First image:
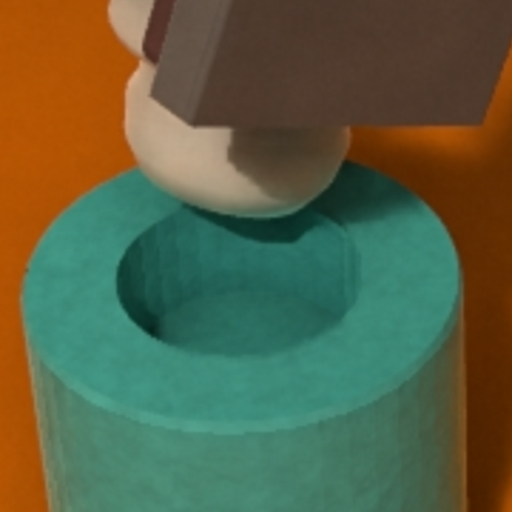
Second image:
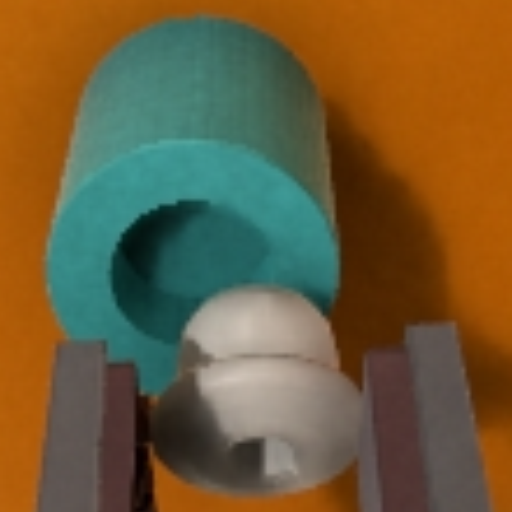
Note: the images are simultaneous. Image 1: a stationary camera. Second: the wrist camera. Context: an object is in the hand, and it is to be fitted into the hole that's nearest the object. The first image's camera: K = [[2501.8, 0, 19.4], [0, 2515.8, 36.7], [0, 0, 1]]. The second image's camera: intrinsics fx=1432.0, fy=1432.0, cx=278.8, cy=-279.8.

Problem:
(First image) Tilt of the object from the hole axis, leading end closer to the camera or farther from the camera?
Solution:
Closer
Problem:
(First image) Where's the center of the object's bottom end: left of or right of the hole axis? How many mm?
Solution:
Left, 0.5 mm
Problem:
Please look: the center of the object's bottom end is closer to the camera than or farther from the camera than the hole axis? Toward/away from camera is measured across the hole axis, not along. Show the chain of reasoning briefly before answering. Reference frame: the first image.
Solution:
The first image: leading end at (222, 177), hole at (239, 274)
The second image: leading end at (256, 320), hole at (192, 275)
Let g be the gap along the axis, d the offset away from the first image's camera, and s the offset to the right in the first image
s ≈ -0.5 mm
In the first image it looks 5.6 mm out along the axis: 0.78 g + 0.63 d = 5.6
In the second image it looks 5.5 mm across the axis (right is positive): 0.88 d - 0.47 s = 5.5
Solving: g = 2.3 mm, d = 6.0 mm
Answer: Farther
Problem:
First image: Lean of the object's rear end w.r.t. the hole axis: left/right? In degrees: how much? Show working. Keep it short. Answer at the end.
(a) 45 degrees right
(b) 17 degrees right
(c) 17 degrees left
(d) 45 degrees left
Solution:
Leading end at (222, 177)
10 mm back along its center line: (261, 19)
If it were straight, that would be at (210, 33)
The difference has a component of 52.4 px right
At about 17.83 px/mm, that's 52.4 / 17.83 = 2.9 mm
Its rear end leans asin(2.9 / 10) = 17° that way, so its leading end points left
Answer: b
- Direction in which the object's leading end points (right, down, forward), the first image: [-0.19, 0.91, 0.36]
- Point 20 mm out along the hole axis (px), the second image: (182, 446)
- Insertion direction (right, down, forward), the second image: [-0.02, -0.23, 0.97]
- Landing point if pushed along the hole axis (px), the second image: (255, 302)
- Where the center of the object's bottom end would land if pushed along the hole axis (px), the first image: (225, 210)
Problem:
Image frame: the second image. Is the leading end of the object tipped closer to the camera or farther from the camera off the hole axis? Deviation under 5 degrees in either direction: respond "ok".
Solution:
Closer
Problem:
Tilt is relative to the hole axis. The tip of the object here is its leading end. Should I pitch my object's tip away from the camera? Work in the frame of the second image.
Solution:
Yes.
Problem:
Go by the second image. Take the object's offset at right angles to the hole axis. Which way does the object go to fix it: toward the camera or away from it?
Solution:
Toward the camera, 2.5 mm.
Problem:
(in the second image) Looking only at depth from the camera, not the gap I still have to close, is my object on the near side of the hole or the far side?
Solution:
It's on the far side.
